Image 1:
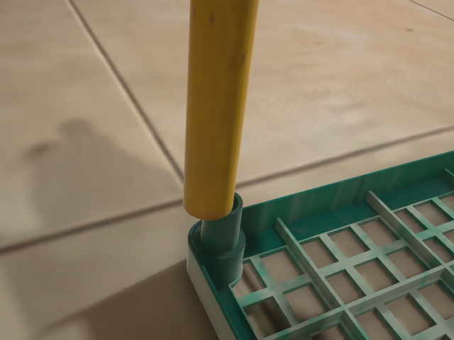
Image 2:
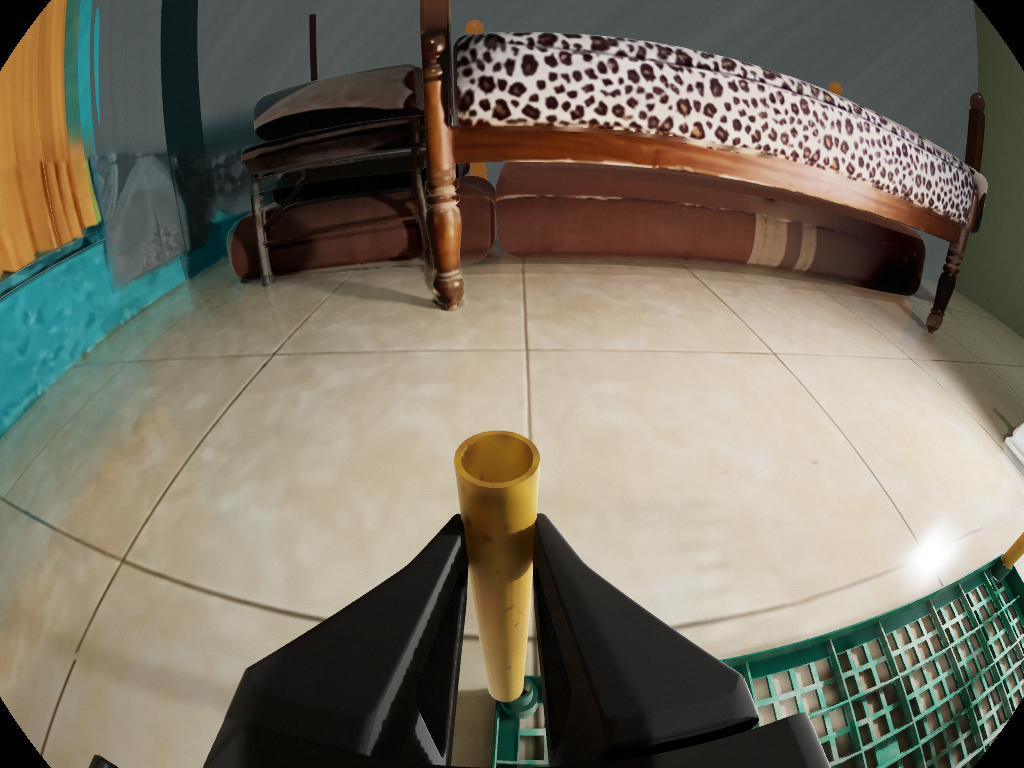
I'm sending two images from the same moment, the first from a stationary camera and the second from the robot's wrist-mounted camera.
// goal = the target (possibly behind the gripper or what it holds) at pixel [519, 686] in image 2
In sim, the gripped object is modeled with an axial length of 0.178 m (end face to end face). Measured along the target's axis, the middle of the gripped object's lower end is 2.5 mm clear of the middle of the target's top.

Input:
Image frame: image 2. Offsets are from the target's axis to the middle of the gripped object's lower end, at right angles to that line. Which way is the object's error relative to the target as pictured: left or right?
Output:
Left

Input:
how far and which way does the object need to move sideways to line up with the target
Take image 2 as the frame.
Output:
7.5 mm right

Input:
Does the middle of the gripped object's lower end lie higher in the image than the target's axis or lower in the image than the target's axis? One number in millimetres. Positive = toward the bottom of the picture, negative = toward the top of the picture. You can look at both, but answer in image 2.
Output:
0.5

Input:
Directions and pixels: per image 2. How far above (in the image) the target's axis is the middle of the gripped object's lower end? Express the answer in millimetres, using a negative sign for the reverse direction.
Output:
-0.5

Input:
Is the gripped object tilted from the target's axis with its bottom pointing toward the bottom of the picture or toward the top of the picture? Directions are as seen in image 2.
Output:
down

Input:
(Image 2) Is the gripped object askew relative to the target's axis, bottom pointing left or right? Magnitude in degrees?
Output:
left, 1°

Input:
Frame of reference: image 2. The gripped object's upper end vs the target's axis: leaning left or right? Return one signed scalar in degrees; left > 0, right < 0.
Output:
-1
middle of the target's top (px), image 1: (223,201)
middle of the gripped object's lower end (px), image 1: (207,202)
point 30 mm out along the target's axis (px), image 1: (231,141)
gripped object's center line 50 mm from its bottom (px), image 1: (217,87)
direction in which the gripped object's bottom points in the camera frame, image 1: [-0.09, 0.79, 0.61]
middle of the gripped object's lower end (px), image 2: (505,686)
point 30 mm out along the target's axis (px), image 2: (519,673)
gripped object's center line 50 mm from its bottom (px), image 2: (504,658)
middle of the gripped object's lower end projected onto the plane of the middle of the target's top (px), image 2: (505,687)
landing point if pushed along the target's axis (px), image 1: (207,207)

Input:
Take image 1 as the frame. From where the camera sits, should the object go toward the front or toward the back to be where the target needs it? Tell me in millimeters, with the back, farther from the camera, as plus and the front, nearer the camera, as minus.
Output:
+4.3 mm

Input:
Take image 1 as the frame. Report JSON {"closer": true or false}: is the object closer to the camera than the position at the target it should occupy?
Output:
{"closer": true}

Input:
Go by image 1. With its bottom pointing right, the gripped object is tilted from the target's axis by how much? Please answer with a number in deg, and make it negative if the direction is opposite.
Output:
0

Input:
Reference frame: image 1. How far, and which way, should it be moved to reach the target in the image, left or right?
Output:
6.2 mm right
